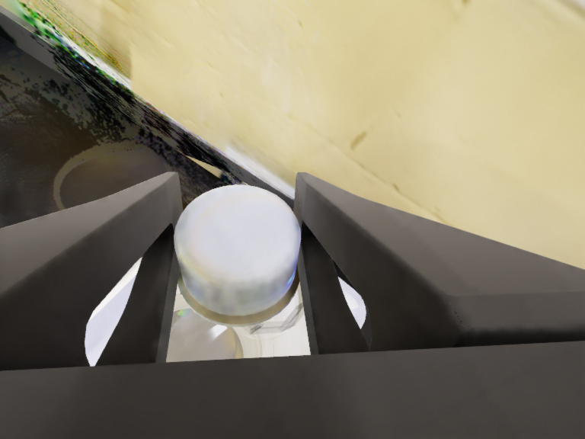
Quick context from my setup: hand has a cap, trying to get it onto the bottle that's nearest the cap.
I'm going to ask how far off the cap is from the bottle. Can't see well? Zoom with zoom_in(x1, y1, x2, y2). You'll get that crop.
zoom_in(110, 100, 380, 370)
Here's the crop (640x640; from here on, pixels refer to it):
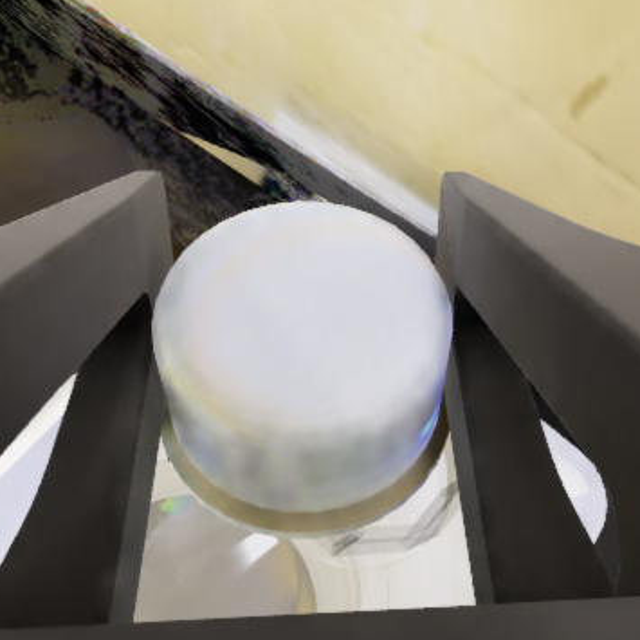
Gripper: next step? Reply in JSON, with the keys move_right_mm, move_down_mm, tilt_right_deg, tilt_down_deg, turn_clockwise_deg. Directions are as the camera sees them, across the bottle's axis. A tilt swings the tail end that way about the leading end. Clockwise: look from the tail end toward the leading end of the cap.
{"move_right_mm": 11.5, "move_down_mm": 1.5, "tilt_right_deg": 12, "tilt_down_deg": 15, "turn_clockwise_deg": 0}
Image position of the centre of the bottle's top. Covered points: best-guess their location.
(390, 437)
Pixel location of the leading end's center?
(308, 402)
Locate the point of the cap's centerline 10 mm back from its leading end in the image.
(306, 351)
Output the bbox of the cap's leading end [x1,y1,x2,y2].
[159, 289, 451, 538]
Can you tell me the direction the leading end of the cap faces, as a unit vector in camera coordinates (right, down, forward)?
[-0.08, 0.63, 0.77]
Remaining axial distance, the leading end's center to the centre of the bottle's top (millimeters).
6 mm
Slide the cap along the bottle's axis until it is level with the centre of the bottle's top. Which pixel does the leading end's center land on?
(298, 416)
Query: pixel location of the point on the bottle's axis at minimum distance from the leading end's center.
(405, 423)
